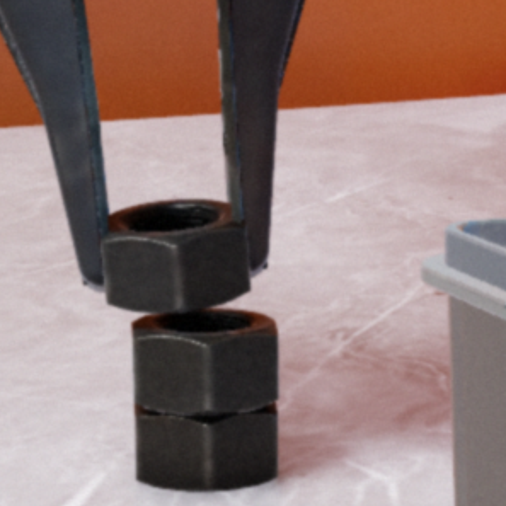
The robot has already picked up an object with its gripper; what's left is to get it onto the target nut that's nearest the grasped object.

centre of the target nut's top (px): (203, 321)
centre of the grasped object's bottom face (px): (177, 293)
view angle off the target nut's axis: 78.5 degrees
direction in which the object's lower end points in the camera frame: [0.08, 0.96, 0.28]
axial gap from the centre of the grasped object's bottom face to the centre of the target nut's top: 4 mm
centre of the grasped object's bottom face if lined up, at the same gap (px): (203, 296)
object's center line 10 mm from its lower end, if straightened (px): (176, 232)
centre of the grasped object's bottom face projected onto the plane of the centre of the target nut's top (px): (178, 317)

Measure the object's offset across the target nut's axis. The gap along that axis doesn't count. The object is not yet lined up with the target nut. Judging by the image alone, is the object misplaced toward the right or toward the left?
Toward the left

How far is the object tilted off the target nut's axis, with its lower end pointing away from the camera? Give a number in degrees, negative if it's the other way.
5.6

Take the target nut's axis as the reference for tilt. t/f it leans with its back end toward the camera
true

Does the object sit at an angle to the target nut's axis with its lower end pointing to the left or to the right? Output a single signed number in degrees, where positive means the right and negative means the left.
4.1

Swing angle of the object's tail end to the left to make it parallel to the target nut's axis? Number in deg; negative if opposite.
-4.1

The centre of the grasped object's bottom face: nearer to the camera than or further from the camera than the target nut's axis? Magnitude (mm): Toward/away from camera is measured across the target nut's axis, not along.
further, 3 mm

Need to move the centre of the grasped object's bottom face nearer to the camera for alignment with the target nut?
yes
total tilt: 6.9 degrees
